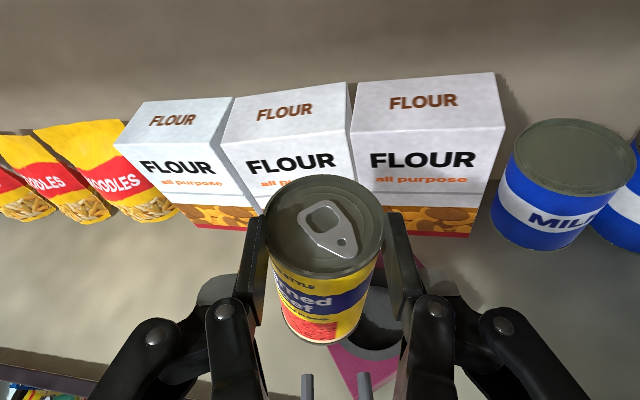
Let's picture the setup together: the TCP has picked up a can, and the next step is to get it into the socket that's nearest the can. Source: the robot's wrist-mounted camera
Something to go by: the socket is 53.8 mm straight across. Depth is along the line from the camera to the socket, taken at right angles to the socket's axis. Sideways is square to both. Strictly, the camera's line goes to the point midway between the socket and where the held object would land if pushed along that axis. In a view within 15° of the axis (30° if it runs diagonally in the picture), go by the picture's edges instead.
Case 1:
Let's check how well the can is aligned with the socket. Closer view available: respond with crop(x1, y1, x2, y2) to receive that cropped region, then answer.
crop(120, 100, 420, 400)
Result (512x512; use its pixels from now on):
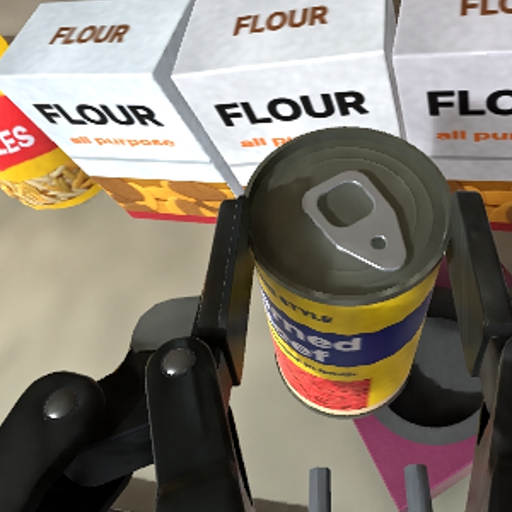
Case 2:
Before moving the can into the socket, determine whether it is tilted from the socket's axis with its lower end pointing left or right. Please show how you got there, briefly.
Lower end at [345, 345]
50 mm back along its center line: [346, 282]
If it were straight, that would be at [311, 294]
The difference has a component of 36.4 px right
At about 3.26 px/mm, that's 36.4 / 3.26 = 11.2 mm
Its back end leans asin(11.2 / 50) = 13° that way, so its lower end points left
Answer: left
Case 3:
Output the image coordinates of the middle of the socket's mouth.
[431, 359]
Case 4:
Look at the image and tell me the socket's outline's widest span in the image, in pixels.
130
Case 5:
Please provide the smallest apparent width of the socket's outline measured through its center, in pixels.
125
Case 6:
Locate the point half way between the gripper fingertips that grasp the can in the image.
[349, 212]
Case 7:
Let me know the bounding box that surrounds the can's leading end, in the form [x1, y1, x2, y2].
[275, 282, 414, 419]
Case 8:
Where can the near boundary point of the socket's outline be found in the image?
[462, 421]
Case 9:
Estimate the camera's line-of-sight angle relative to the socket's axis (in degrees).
16
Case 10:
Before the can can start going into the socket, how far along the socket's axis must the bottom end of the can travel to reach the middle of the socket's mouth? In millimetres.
37.4 mm
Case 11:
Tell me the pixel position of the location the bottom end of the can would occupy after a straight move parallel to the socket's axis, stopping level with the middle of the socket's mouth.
[362, 372]
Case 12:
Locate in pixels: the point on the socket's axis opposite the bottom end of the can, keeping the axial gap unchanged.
[423, 330]
